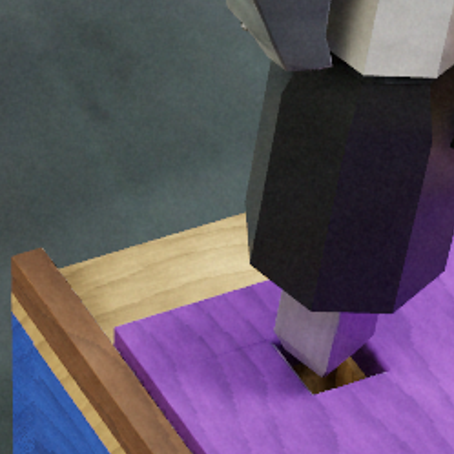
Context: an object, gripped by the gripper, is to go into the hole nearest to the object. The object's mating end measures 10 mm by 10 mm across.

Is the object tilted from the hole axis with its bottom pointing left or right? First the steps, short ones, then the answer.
Bottom at (320, 350)
50 mm back along its center line: (372, 107)
If it were straight, that would be at (336, 59)
The difference has a component of 38.3 px right
At about 7.8 px/mm, that's 38.3 / 7.8 = 4.9 mm
Its rear end leans asin(4.9 / 50) = 6° that way, so its bottom points left
Final answer: Left
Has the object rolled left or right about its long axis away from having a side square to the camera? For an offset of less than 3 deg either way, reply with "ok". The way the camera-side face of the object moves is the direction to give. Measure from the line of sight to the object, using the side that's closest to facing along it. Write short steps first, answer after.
Across its bottom, its midline runs from (297, 333) to (342, 367)
Square to the camera, that would run from (291, 344) to (349, 356)
So it's rolled about 32° left
Final answer: Left
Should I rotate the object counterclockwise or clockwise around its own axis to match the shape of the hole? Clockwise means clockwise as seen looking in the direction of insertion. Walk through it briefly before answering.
Across its bottom, its midline runs from (297, 333) to (342, 367)
Matched to the hole, that would run from (306, 328) to (333, 372)
So it's rolled about 22° counterclockwise
Final answer: Clockwise
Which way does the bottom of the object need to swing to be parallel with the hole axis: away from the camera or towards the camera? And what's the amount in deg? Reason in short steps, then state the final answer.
Bottom at (320, 350)
50 mm back along its center line: (372, 107)
If it were straight, that would be at (336, 59)
The difference has a component of 39.7 px towards the camera
At about 4.75 px/mm, that's 39.7 / 4.75 = 8.4 mm
Its rear end leans asin(8.4 / 50) = 10° that way, so its bottom points away from the camera
Final answer: Towards, 10 deg
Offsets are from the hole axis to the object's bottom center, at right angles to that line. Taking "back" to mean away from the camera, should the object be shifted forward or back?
back
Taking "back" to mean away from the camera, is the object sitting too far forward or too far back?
too far forward
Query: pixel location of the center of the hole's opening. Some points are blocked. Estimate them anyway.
(329, 354)
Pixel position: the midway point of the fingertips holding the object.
(409, 17)
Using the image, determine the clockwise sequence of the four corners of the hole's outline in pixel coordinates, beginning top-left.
(272, 340), (347, 317), (387, 368), (312, 392)
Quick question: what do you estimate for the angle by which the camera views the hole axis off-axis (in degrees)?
49 deg
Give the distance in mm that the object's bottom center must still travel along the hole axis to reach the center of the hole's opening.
1.6 mm
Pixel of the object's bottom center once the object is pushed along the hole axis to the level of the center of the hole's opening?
(319, 358)
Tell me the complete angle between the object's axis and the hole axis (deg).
11 deg
